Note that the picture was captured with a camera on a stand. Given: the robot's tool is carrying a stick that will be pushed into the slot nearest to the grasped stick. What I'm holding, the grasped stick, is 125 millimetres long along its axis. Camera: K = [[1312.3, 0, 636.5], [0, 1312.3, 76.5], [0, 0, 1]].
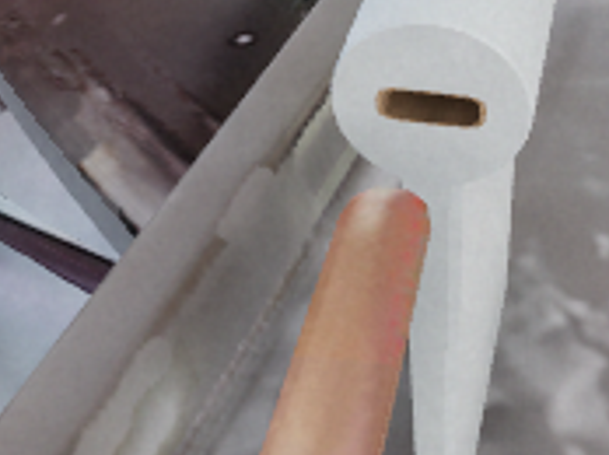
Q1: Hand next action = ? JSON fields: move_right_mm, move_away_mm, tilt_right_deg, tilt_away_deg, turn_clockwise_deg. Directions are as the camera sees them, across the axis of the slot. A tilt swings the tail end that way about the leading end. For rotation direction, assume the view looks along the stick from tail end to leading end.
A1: {"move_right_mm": 0.8, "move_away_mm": -3.4, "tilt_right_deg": -1, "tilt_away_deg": -1, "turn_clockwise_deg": 0}
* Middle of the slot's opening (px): (431, 108)
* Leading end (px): (392, 198)
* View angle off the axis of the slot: 38°
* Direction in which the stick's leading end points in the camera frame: [0.03, -0.59, 0.80]
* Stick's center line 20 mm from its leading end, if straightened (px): (331, 395)
